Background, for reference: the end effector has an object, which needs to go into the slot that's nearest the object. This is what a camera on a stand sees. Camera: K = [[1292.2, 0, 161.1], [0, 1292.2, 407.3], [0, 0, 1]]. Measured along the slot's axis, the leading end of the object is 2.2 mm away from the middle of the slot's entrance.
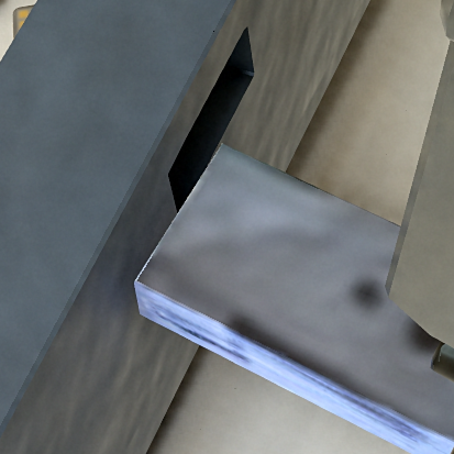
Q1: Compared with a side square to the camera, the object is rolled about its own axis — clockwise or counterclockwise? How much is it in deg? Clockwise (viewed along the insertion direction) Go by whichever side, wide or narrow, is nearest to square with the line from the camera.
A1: 27° clockwise
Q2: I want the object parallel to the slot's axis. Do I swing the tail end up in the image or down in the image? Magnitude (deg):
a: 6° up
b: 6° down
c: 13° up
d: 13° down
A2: a
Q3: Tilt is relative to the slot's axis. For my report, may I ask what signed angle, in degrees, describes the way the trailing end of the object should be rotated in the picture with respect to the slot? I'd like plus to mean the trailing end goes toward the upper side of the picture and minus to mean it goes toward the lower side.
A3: +6°
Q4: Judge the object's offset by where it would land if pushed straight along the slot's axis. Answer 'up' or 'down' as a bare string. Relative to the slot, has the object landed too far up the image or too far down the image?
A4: down
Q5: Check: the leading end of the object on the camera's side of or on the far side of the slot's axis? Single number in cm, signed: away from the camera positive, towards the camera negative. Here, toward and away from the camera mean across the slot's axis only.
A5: -0.7
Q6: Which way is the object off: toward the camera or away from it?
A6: Toward the camera, 7 mm.
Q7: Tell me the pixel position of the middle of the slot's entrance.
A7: [213, 121]
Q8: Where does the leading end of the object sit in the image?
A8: [179, 226]
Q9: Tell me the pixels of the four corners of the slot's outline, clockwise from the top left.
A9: [247, 21], [254, 75], [178, 220], [167, 173]
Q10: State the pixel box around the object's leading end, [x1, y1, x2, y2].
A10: [128, 139, 224, 314]
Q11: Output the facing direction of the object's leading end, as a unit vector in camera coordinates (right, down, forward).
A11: [-0.86, -0.43, 0.28]
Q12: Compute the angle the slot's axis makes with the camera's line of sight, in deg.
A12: 71
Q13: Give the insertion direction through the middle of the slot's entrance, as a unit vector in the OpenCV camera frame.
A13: [-0.90, -0.34, 0.29]
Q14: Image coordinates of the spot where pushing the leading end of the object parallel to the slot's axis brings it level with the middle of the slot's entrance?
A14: [164, 221]
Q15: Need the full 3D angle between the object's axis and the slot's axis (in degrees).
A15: 6
